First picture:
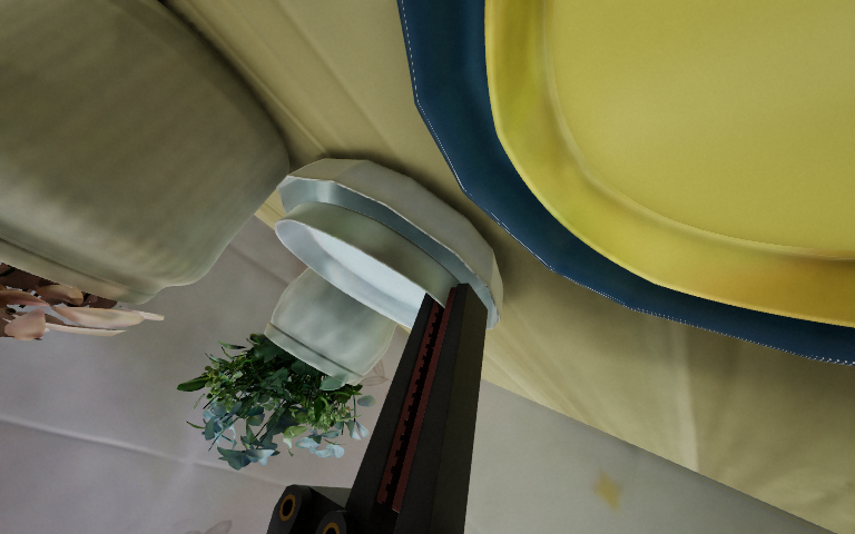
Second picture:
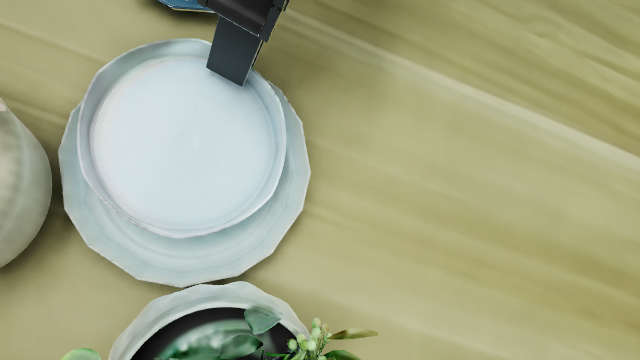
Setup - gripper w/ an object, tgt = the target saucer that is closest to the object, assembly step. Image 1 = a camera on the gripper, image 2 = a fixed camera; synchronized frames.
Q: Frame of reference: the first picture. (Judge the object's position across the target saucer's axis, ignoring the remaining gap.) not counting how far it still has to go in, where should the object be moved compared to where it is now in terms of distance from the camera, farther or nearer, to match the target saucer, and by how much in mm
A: farther, 11.9 mm
